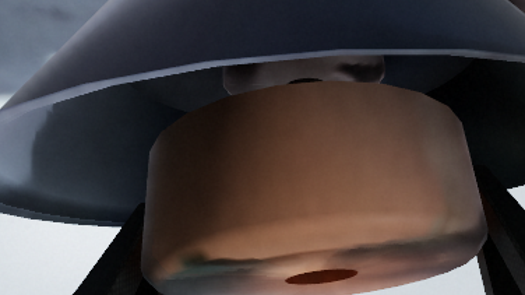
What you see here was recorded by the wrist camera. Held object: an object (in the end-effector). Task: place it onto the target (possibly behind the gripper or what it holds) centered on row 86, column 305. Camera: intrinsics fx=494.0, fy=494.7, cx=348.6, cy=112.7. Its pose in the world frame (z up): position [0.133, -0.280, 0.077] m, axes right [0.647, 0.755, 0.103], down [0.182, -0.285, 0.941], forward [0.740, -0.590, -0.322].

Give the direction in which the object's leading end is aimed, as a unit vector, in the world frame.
[0.11, -0.11, -0.99]

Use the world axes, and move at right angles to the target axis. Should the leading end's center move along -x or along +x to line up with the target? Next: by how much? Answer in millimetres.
5 mm +x

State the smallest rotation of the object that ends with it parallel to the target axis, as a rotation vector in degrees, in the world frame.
[6, 6, 0]

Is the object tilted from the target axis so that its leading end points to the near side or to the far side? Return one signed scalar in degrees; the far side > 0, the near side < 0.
9

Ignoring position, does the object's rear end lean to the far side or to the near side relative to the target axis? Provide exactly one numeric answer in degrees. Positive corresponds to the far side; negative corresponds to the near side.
-9

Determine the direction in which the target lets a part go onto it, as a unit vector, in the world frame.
[0.00, 0.00, -1.00]

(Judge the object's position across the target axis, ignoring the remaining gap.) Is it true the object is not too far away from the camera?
Yes

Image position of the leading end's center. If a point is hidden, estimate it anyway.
[311, 161]

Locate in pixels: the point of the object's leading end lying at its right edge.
[459, 147]

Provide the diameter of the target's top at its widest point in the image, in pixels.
156

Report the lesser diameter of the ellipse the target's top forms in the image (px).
60

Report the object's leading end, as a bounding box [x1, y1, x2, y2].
[149, 80, 462, 209]

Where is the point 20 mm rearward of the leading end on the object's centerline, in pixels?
[317, 226]

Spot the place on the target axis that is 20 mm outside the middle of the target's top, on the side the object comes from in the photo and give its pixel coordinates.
[310, 144]

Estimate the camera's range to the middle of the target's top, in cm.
16.6 cm

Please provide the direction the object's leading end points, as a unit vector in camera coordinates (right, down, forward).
[-0.12, -0.88, 0.46]

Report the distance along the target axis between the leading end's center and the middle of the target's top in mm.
27 mm

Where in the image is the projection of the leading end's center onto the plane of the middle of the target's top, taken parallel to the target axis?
[305, 78]

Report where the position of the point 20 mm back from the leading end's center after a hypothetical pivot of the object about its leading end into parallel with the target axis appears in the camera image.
[317, 228]
